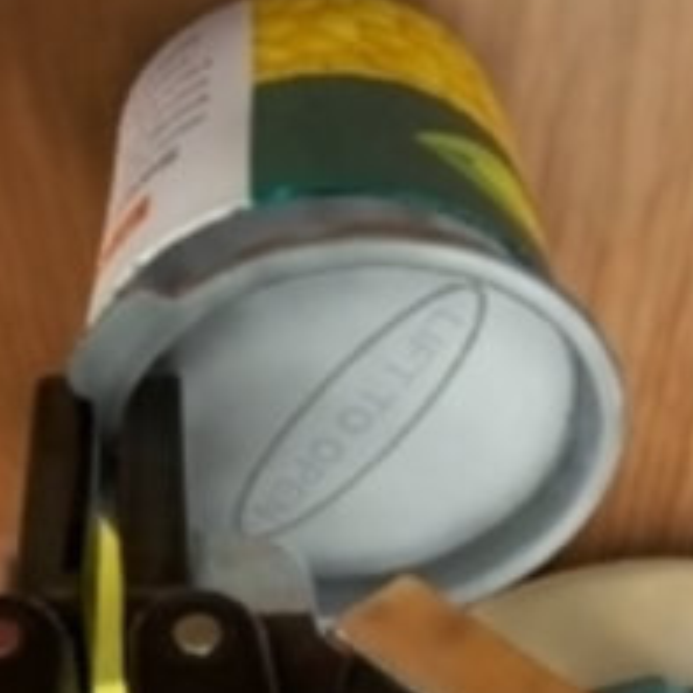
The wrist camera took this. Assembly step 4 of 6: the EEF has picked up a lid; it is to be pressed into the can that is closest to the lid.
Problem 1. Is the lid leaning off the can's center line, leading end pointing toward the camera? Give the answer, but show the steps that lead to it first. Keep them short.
Leading end at x=353, y=417
10 mm back along its center line: x=359, y=470
If it were straight, that would be at x=358, y=476
The difference has a component of 5.3 px toward the camera
At about 5.36 px/mm, that's 5.3 / 5.36 = 1.0 mm
Its tail end leans asin(1.0 / 10) = 6° that way, so its leading end points away from the camera
Answer: No
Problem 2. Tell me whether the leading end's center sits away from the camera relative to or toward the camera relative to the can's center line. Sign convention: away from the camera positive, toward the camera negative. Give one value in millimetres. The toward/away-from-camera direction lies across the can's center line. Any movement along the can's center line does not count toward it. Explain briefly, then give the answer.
Leading end at x=353, y=417, can at x=330, y=387
Gap along the axis ≈ 5.9 mm
Pushed straight in, it lands at x=350, y=385
Its miss has a component of 0.5 px toward the camera
Scale that way ≈ 5.38 px/mm
Offset = 0.5 / 5.38 = 0.1 mm
Answer: -0.1
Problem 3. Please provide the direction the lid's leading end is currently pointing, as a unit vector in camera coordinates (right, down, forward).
[0.04, -0.42, 0.91]
